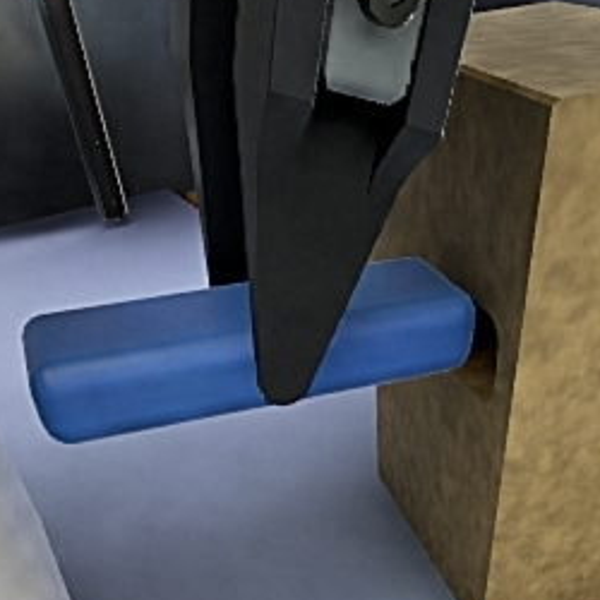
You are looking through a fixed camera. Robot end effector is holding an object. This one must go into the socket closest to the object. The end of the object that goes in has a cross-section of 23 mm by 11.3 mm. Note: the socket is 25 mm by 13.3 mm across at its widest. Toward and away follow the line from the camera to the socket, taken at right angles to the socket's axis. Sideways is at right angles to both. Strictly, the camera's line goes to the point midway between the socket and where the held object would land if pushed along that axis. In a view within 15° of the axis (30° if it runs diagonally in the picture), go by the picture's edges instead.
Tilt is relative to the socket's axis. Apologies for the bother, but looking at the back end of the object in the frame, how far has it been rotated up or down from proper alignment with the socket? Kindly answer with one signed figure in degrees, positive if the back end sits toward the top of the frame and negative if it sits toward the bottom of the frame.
+1.6°
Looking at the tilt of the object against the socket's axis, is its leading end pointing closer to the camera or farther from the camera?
farther
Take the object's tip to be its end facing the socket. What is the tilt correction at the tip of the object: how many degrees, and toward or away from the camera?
5.1° toward the camera
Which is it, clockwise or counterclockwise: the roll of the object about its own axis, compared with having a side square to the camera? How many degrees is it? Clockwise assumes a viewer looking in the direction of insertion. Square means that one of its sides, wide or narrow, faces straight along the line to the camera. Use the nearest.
22.4° clockwise
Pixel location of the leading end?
(450, 309)
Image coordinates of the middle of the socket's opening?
(464, 339)
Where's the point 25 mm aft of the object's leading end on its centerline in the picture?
(308, 334)
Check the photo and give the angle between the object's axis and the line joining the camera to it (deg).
62.6
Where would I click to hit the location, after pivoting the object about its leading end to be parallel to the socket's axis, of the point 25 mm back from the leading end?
(306, 340)
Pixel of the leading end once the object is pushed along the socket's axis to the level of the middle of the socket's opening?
(459, 307)
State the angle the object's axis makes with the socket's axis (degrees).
5.4
